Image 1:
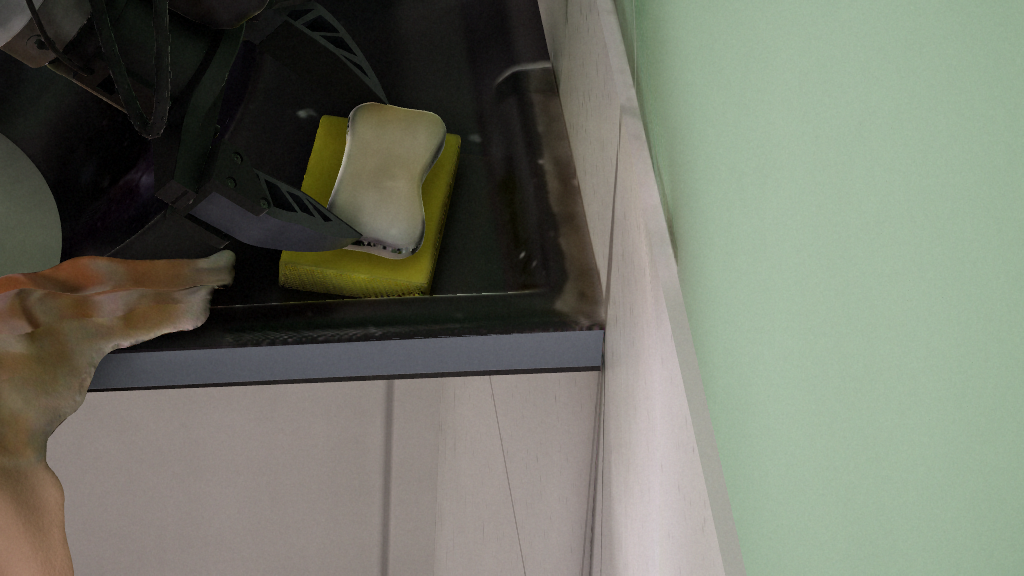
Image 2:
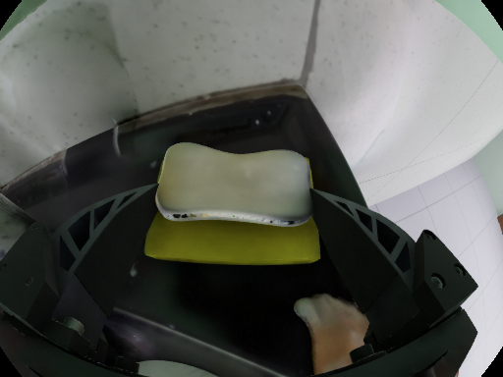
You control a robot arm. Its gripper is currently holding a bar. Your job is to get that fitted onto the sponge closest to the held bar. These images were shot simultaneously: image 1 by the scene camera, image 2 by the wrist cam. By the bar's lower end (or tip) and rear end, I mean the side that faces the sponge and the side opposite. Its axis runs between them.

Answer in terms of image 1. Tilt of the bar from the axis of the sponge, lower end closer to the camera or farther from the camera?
Farther
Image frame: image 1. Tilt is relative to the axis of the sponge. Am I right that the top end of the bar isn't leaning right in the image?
No
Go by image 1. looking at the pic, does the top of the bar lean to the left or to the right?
right
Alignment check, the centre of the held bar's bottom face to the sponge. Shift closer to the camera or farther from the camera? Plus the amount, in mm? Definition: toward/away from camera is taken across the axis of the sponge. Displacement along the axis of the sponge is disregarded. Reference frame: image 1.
Farther, 5 mm
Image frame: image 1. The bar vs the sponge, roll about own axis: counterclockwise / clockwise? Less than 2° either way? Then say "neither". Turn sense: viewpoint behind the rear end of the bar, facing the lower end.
neither
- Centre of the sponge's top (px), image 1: (373, 196)
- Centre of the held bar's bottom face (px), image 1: (383, 190)
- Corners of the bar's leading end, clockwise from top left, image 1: (353, 118), (443, 134), (414, 264), (322, 247)
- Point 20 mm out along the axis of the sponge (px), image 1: (373, 165)
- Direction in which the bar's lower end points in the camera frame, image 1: [-0.10, 0.63, 0.77]
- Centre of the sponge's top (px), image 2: (230, 203)
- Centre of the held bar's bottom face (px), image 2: (237, 189)
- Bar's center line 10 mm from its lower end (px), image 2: (238, 179)
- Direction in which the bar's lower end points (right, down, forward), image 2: [-0.11, 0.50, 0.86]
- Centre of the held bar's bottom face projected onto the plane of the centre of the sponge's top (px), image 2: (238, 195)
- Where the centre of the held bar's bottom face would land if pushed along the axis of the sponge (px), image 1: (383, 204)
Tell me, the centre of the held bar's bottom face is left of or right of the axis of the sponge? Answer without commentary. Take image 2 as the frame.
Right
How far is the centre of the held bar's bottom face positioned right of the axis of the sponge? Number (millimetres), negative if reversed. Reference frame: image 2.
5
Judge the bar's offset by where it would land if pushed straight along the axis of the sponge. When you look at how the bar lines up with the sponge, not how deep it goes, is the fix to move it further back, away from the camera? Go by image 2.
No
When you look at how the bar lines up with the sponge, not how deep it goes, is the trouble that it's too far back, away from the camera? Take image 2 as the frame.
Yes
